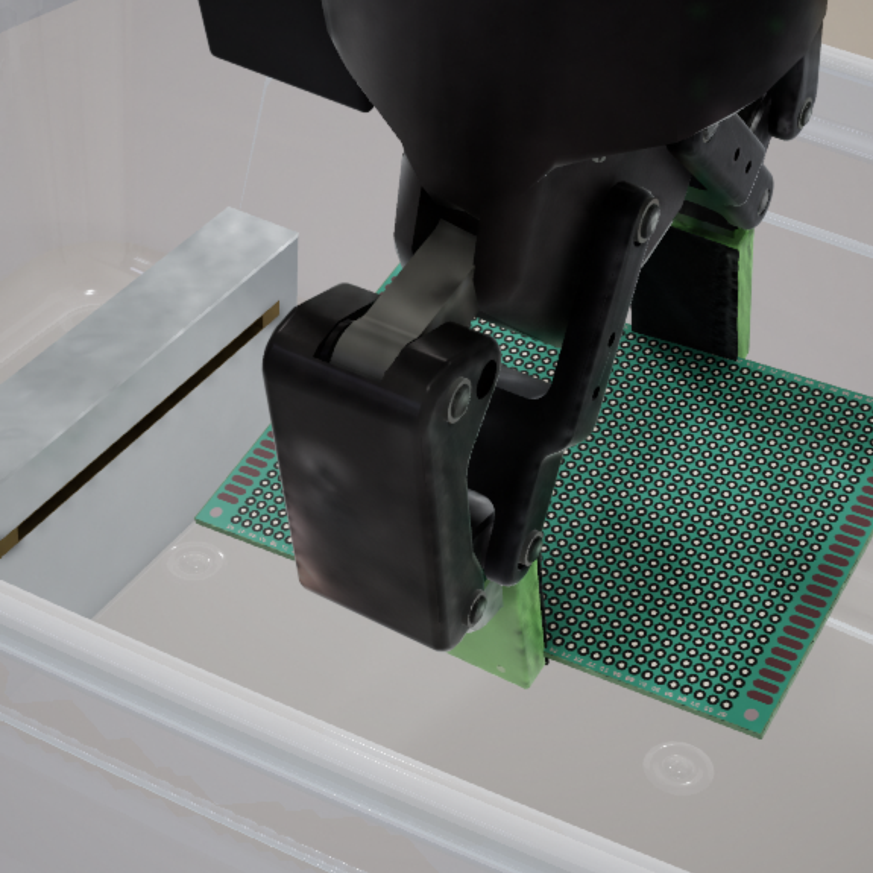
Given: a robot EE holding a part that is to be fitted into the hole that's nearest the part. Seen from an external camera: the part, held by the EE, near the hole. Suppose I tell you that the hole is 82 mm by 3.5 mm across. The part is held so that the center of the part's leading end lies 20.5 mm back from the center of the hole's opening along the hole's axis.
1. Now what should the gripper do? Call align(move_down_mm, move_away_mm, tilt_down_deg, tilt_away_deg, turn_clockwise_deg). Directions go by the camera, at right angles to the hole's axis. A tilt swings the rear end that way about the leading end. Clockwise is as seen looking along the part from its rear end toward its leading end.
align(19.1, -17.1, 3, 5, 13)

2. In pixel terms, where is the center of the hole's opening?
(149, 420)

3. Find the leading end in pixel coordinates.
(304, 383)

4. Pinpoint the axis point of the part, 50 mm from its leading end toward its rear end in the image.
(516, 454)

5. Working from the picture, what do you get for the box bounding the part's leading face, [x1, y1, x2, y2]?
[193, 256, 405, 523]

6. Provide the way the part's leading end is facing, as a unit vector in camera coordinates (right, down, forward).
[-0.86, -0.29, 0.42]

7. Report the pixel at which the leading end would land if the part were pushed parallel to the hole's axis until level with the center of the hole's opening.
(221, 349)
